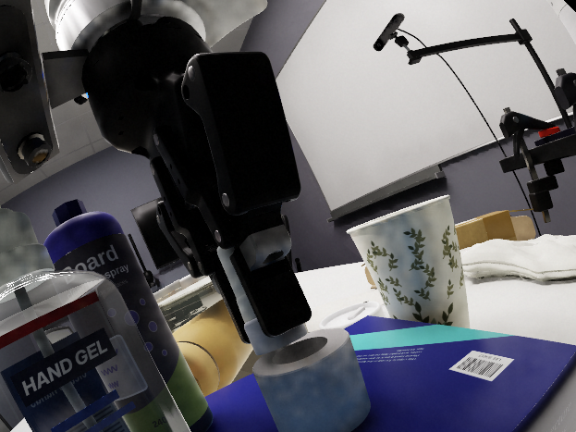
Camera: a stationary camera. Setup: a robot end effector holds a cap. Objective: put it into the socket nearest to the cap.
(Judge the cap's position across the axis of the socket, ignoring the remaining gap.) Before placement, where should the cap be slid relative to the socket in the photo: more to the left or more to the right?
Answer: It should be slid more to the right.
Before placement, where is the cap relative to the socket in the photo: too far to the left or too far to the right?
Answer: It's too far to the left.
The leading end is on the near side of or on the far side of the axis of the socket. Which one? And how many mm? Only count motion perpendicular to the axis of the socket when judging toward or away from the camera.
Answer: far side, 3.6 mm
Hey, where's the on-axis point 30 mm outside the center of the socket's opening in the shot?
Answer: (273, 285)
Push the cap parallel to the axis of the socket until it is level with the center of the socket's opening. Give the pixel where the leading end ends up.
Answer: (285, 352)
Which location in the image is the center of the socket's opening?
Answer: (299, 349)
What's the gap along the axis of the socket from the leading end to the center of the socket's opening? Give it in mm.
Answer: 4.4 mm
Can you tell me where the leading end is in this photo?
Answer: (282, 344)
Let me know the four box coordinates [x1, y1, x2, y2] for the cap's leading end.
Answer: [256, 332, 307, 355]
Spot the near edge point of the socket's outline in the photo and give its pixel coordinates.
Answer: (303, 358)
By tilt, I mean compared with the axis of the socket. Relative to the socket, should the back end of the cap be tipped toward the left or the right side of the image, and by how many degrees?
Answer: Toward the right side, 2 degrees
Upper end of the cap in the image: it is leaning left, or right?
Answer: left
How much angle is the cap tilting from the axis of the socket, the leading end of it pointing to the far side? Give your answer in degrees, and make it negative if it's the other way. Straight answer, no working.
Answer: -10
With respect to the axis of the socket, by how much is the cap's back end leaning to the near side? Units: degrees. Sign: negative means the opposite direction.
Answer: -10
